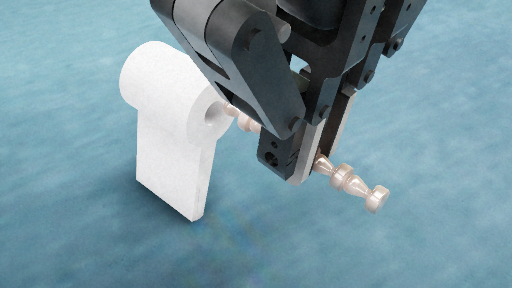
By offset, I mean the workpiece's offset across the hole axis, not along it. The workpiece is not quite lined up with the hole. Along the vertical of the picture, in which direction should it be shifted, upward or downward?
Downward

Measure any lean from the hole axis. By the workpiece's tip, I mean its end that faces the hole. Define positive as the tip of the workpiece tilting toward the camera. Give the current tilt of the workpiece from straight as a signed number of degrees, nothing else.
2

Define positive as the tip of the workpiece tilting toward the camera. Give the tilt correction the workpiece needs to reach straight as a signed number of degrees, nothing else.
-2

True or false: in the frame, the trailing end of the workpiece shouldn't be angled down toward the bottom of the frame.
True

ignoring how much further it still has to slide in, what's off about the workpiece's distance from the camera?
it's too far
